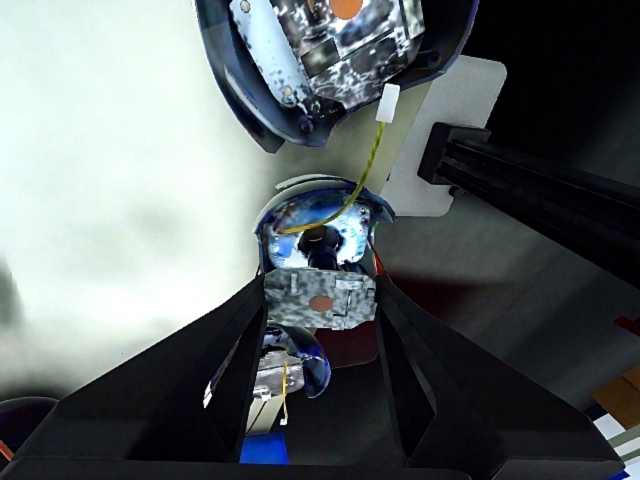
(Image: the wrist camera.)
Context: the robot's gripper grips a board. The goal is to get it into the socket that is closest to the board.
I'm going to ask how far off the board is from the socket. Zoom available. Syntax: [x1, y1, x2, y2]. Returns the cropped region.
[240, 210, 380, 350]
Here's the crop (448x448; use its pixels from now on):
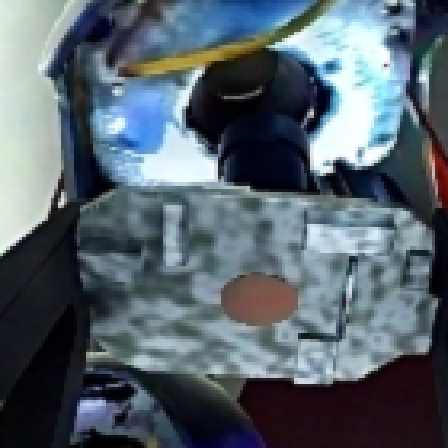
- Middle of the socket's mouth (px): (252, 104)
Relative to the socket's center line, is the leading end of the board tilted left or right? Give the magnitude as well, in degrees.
13.1 degrees right
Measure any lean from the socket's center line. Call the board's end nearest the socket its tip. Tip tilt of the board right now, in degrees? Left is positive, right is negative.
-13.1°
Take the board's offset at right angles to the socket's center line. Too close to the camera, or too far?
Too far.
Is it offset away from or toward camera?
Away
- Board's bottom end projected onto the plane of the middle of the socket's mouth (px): (253, 112)
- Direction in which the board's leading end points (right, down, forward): [0.04, -0.59, 0.80]
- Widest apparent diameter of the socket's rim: 129 px
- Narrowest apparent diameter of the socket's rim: 104 px
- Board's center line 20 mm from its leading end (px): (261, 230)
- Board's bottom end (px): (265, 146)
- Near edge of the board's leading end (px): (253, 111)
